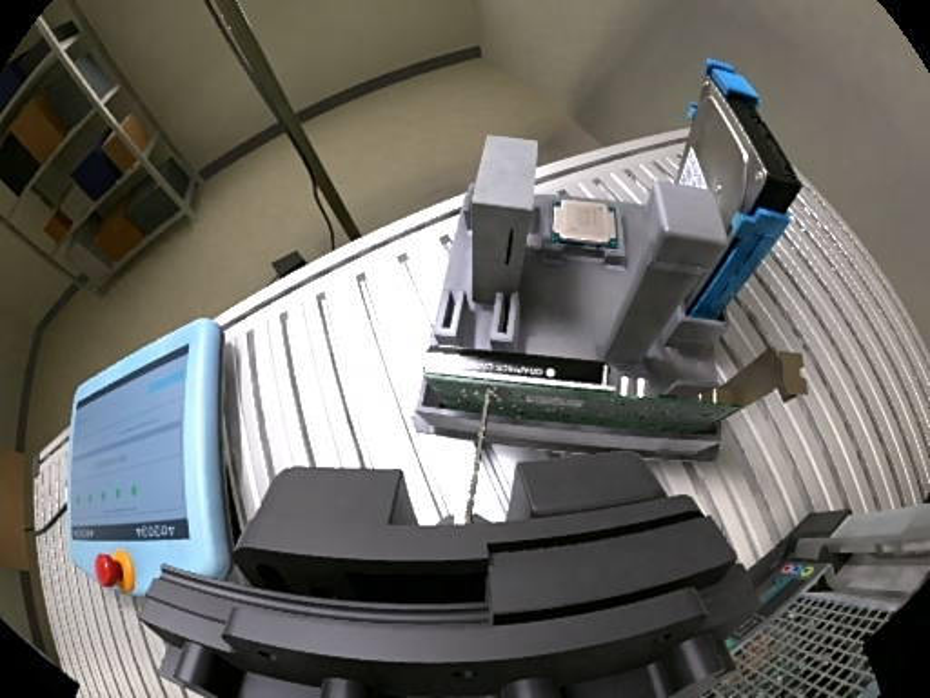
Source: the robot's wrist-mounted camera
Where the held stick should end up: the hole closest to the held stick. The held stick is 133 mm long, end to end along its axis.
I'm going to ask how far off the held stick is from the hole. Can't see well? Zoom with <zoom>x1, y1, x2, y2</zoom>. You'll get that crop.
<zoom>280, 230, 680, 630</zoom>
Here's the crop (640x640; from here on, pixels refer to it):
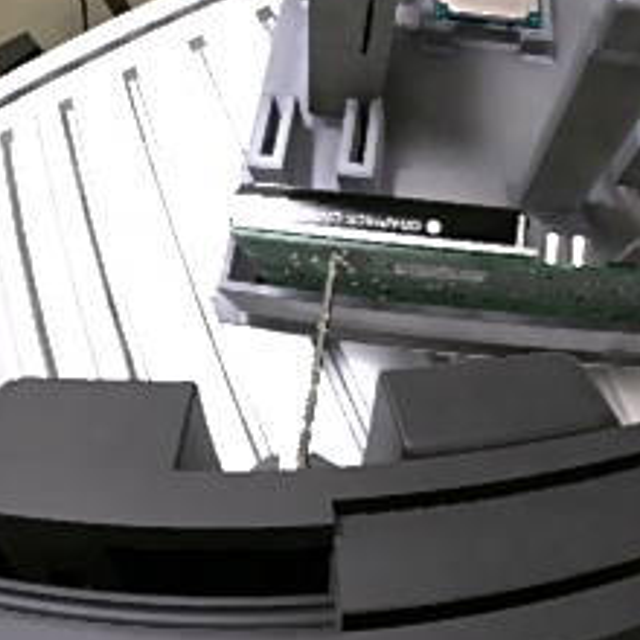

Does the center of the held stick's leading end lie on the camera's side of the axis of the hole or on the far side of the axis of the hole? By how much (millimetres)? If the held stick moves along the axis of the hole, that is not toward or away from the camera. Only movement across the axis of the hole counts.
7.9 mm to the far side

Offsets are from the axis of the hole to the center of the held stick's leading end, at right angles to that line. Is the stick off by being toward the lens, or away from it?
Away from the lens, 7.9 mm.

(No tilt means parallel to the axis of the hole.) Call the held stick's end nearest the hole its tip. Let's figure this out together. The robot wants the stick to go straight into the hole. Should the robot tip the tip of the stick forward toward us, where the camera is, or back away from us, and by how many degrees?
Forward toward us, 5 degrees.

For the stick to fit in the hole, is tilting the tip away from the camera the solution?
No

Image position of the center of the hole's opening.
(366, 27)

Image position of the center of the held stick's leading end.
(332, 271)

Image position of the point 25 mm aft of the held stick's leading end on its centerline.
(319, 352)

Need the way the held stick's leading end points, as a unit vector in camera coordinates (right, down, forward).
[0.17, -0.87, 0.46]

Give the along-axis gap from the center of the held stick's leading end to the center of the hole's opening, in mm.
86.2

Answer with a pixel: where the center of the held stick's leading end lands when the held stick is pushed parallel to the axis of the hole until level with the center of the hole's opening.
(366, 41)
